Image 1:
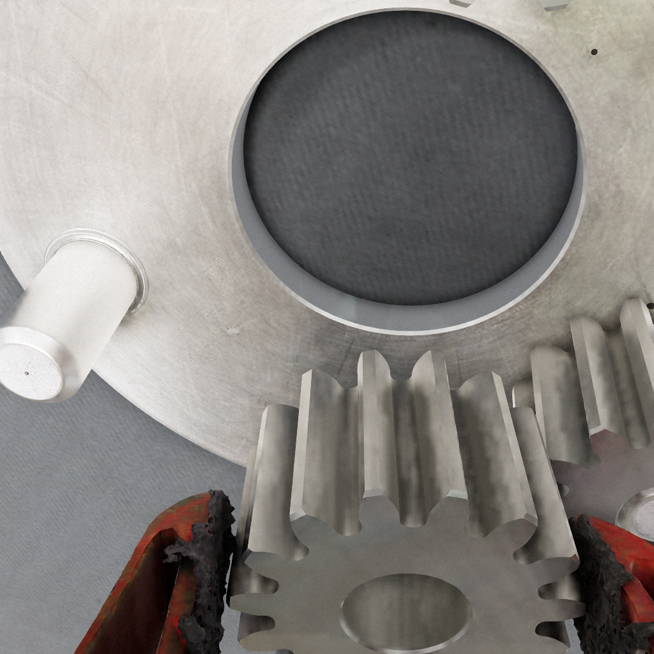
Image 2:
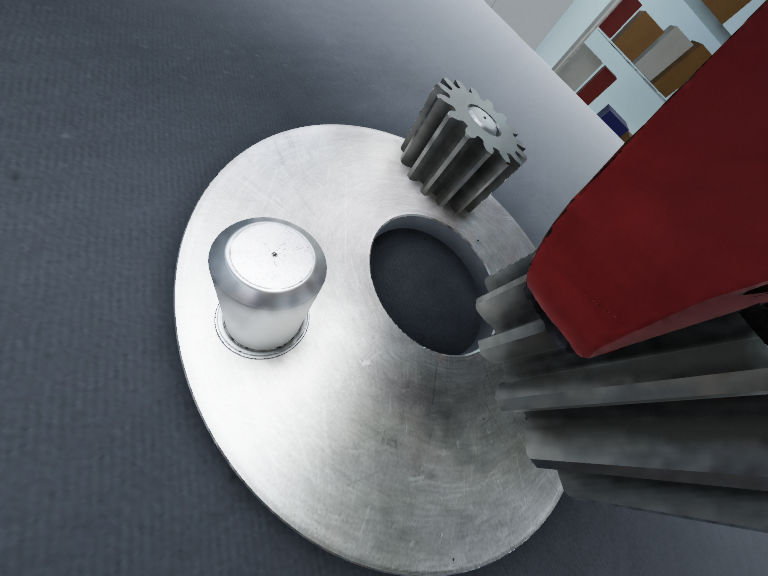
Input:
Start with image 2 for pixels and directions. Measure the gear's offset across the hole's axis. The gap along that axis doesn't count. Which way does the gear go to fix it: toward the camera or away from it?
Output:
Away from the camera, 9.7 mm.

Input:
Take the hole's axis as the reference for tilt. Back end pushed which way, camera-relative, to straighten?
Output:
Toward the camera.

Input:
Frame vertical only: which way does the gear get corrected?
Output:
Toward the top

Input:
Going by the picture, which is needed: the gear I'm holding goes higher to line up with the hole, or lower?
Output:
higher

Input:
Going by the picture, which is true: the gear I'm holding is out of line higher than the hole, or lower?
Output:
lower
